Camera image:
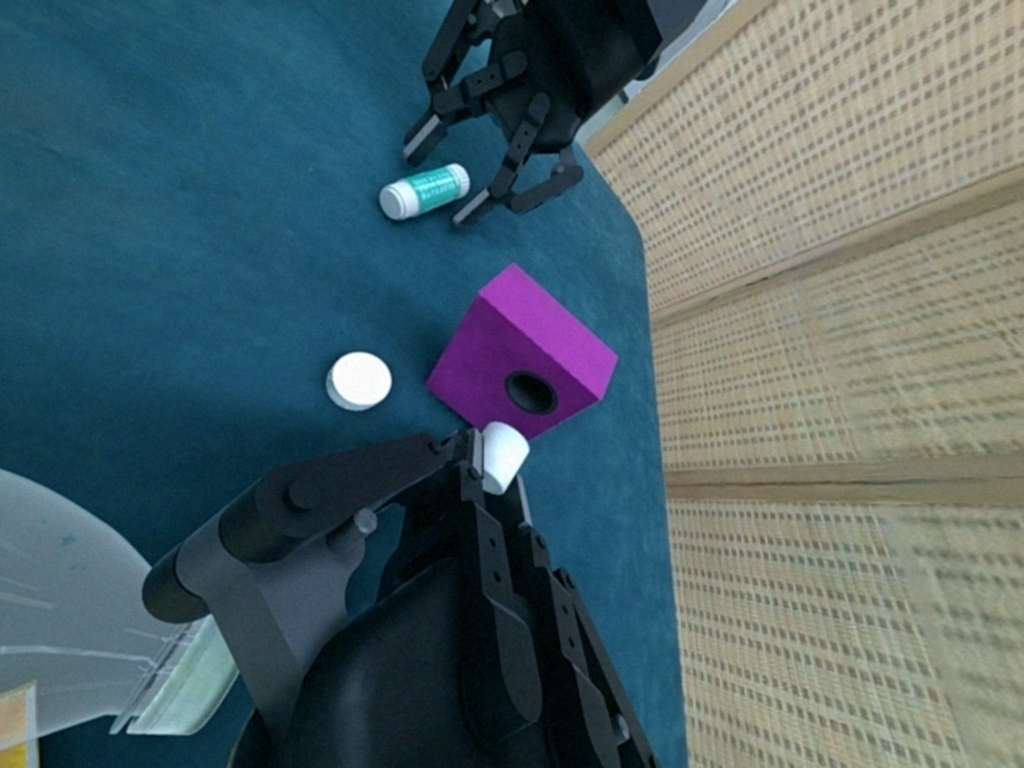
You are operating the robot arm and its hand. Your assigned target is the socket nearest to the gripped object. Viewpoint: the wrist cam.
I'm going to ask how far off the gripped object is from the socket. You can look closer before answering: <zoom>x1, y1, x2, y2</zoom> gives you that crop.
<zoom>450, 360, 610, 520</zoom>
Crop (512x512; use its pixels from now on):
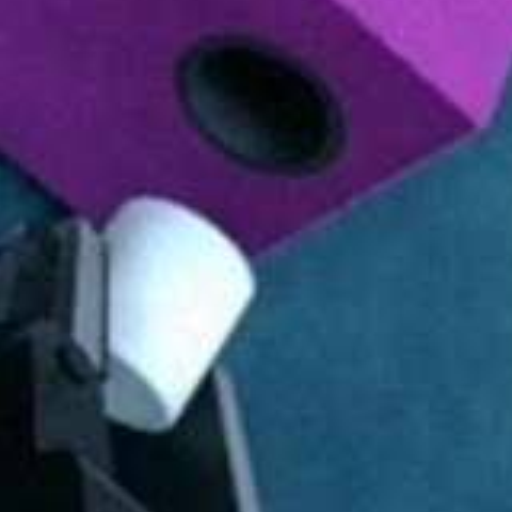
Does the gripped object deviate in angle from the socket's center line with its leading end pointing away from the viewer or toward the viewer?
toward
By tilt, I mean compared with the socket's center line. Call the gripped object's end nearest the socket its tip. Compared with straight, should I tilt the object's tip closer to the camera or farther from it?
Farther from the camera.
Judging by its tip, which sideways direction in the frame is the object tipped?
Right
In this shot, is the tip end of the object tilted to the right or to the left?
It's tilted to the right.
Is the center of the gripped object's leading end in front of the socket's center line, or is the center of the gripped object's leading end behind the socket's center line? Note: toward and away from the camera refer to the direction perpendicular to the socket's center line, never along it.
behind
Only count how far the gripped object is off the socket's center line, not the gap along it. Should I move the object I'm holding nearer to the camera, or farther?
I should move it nearer.
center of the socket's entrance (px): (256, 109)
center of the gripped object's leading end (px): (184, 253)
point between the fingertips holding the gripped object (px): (102, 352)
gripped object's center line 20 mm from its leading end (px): (116, 352)
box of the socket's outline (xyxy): [188, 48, 329, 165]
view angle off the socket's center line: 50°
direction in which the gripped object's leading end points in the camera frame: [0.50, -0.64, 0.59]
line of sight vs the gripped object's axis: 63°
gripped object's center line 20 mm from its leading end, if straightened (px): (124, 352)
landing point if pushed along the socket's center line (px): (244, 153)
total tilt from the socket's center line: 5°
